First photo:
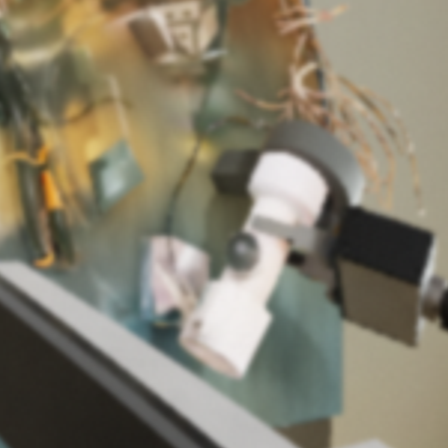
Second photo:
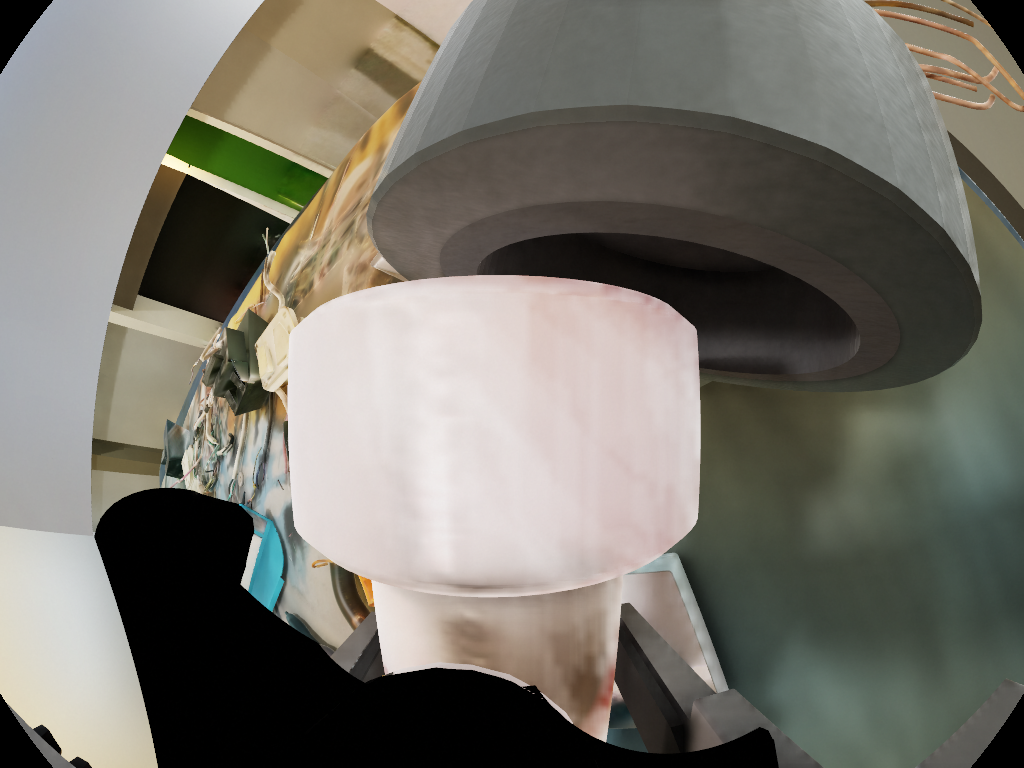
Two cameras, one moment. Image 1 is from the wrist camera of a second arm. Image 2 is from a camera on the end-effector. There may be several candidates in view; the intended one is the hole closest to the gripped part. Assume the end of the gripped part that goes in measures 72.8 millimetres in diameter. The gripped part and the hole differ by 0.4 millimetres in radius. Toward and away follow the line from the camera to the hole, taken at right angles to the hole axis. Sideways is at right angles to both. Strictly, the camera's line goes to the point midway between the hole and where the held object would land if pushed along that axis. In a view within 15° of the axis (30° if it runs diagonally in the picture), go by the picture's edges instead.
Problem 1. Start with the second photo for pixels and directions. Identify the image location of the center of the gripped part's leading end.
(493, 330)
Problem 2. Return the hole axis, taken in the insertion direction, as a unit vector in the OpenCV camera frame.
[0.23, -0.97, 0.05]
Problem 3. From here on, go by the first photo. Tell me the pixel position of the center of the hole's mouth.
(300, 191)
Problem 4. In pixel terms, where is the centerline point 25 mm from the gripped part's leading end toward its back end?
(284, 196)
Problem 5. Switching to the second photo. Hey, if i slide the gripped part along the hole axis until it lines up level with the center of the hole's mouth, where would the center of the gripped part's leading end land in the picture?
(503, 287)
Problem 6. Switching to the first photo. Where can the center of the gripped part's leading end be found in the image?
(294, 173)
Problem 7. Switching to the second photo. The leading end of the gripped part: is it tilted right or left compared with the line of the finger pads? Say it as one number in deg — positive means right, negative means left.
2
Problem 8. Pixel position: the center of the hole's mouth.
(665, 326)
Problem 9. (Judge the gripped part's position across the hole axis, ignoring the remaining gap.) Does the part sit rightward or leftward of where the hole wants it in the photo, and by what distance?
Leftward, 31.7 mm
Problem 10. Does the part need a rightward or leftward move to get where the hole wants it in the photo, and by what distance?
Rightward, 31.7 mm
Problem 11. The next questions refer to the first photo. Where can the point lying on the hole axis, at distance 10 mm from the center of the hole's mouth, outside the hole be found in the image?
(296, 198)
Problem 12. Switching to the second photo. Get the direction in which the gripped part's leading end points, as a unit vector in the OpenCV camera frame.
[-0.01, -1.00, 0.05]
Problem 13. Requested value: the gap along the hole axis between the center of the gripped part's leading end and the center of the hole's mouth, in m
0.0085
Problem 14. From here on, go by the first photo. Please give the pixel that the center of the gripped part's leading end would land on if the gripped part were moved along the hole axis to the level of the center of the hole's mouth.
(297, 167)
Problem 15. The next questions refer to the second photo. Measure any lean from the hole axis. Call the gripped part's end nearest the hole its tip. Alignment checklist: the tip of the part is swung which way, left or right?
left
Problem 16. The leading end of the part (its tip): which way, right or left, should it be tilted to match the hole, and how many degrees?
Right, 14°
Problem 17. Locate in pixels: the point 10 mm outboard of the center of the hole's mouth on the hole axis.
(655, 377)
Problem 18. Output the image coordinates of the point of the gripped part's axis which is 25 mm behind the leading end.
(494, 465)
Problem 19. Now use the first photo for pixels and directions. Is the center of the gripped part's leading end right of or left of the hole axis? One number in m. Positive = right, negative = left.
-0.0134
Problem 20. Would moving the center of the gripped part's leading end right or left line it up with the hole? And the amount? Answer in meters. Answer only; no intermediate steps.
0.0134 m right
